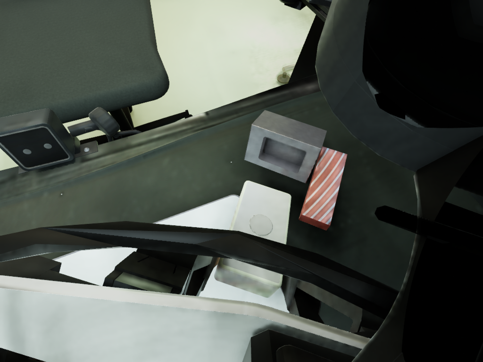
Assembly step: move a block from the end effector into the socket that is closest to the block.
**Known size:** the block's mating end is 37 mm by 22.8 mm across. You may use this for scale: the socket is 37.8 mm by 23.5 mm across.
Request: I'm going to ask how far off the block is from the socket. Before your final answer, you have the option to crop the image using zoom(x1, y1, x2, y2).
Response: zoom(120, 80, 370, 330)
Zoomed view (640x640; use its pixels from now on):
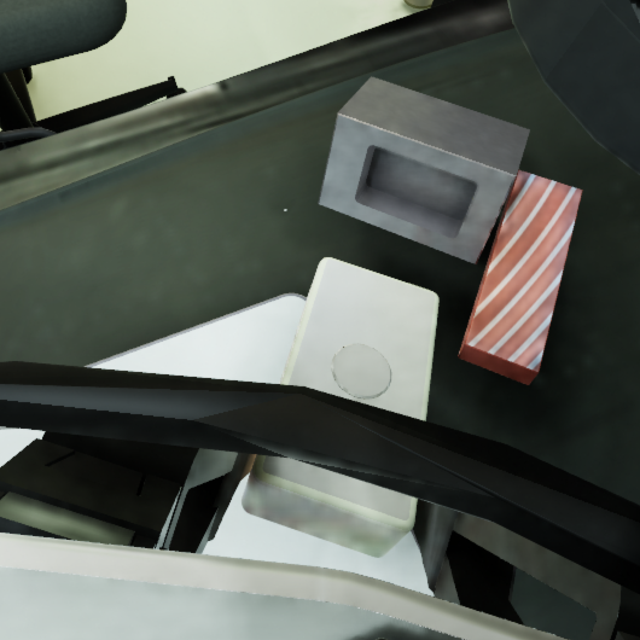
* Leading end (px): (372, 294)
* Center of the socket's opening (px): (413, 192)
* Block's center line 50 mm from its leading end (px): (337, 439)
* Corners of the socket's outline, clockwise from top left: (368, 143), (479, 183), (455, 240), (353, 201)
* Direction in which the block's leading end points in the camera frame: [0.24, -0.69, 0.68]
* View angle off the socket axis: 32°
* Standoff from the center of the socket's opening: 37.4 mm
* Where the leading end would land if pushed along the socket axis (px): (404, 231)

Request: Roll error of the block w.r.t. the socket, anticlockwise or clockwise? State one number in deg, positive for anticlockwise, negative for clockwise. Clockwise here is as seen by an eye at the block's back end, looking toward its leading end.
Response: -5

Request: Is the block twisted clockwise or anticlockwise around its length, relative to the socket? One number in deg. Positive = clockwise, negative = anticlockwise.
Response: 5

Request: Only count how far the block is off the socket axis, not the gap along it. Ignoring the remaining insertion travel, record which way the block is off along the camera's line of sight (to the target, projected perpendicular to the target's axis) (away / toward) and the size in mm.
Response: Away, 15.7 mm

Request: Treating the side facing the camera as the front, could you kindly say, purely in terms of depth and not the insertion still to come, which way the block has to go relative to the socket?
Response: Toward the front

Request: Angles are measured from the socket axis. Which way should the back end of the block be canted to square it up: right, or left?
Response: It should be canted left.

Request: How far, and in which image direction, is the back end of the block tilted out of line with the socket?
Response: 10° to the right

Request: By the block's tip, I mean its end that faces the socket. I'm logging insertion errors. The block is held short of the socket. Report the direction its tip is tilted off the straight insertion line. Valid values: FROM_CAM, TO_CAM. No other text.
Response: TO_CAM

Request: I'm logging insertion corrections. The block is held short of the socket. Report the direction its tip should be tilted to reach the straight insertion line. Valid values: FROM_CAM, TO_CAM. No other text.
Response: FROM_CAM

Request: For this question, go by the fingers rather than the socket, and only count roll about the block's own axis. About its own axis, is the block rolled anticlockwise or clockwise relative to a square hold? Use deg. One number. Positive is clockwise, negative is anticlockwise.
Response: 0

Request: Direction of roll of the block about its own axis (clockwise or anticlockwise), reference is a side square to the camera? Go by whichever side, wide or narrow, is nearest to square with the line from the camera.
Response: Clockwise
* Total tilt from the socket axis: 12°
